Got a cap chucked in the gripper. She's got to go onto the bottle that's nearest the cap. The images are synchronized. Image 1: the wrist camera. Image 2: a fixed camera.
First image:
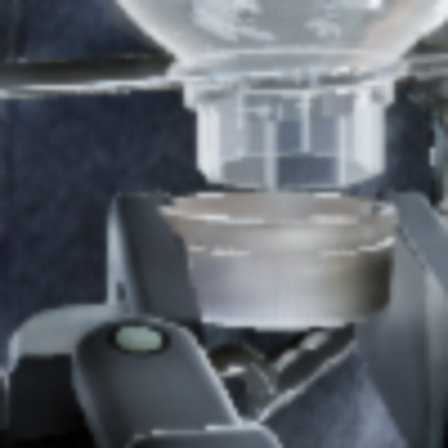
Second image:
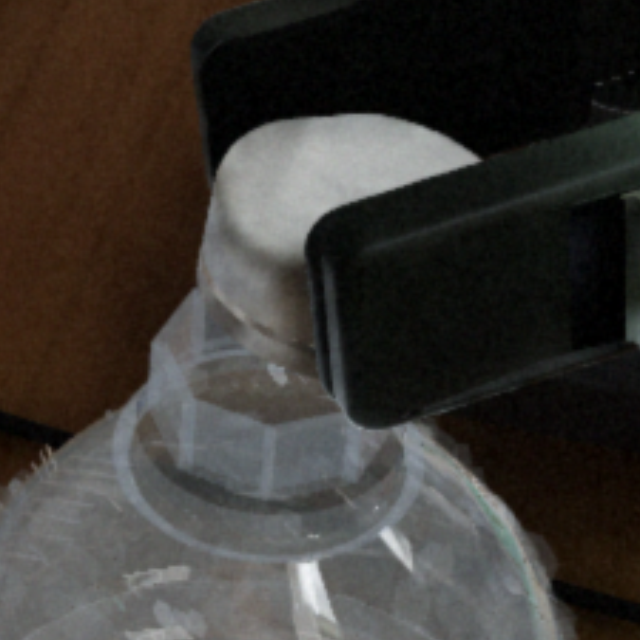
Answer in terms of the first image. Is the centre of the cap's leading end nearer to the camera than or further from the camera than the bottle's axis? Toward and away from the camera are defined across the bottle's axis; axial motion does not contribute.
Nearer

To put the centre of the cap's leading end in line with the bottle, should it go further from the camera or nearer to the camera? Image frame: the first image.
Further

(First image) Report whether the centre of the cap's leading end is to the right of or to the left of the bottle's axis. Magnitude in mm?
1.5 mm left

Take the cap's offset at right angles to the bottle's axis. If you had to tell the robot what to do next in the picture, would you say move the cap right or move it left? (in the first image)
I'd say move it right.

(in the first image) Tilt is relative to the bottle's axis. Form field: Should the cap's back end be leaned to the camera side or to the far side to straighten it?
The back end should be leaned 6° to the far side.
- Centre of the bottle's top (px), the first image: x=289, y=169
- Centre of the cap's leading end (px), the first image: x=277, y=206
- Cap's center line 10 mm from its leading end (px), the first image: x=275, y=289
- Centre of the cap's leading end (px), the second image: x=347, y=294
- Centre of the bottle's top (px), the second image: x=276, y=352
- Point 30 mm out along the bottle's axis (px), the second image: x=296, y=93
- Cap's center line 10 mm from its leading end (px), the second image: x=364, y=206
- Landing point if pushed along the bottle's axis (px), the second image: x=345, y=315
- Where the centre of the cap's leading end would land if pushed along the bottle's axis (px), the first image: x=277, y=185
